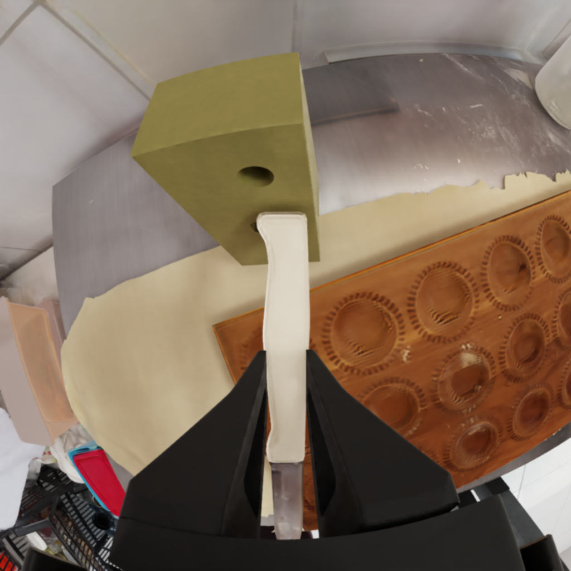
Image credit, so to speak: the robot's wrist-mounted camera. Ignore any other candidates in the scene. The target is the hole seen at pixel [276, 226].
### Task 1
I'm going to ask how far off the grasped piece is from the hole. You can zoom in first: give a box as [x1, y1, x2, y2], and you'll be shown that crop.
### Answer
[180, 140, 450, 410]
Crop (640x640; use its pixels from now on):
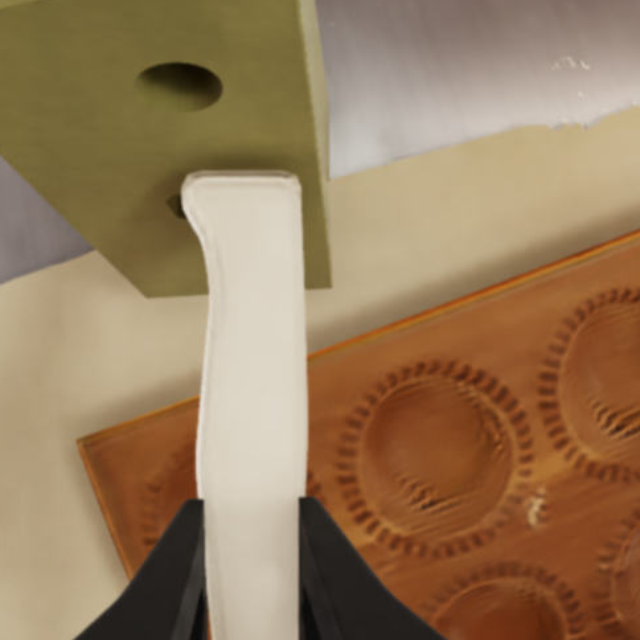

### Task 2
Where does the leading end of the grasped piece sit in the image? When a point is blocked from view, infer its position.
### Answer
(242, 175)

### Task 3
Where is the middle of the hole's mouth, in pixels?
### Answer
(228, 204)

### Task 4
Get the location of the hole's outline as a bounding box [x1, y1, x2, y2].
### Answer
[164, 187, 290, 220]

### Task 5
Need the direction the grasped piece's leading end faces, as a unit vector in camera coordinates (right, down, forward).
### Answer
[0.00, -1.00, 0.09]

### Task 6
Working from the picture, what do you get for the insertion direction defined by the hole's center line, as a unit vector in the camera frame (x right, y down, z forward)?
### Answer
[-0.01, -0.98, 0.22]

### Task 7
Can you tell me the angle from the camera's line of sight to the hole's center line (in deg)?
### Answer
65

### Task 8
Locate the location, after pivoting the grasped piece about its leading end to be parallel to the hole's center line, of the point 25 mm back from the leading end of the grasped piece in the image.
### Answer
(243, 311)

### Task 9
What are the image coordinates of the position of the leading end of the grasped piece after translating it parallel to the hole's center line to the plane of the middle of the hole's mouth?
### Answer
(242, 167)

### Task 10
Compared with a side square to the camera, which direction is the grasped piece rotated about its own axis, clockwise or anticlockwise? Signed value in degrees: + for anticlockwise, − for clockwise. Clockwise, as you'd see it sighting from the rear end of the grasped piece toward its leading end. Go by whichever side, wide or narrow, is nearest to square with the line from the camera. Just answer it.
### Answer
-1

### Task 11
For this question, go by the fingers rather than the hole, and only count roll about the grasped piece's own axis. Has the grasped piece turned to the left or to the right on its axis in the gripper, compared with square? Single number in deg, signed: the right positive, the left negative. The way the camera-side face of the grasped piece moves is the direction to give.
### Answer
+1

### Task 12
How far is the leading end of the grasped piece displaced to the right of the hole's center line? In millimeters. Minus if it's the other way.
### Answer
+2.7

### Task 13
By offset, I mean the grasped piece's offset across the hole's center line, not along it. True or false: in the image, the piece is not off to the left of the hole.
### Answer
True

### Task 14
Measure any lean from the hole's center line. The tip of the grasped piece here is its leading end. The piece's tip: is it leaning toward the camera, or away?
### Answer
toward

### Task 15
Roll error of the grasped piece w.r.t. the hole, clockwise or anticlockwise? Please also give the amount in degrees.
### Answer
10 degrees clockwise

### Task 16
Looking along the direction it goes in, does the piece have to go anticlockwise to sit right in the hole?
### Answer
Yes

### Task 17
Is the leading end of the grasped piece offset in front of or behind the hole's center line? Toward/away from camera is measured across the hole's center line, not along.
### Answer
In front

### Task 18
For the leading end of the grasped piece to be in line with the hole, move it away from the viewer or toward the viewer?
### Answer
Away
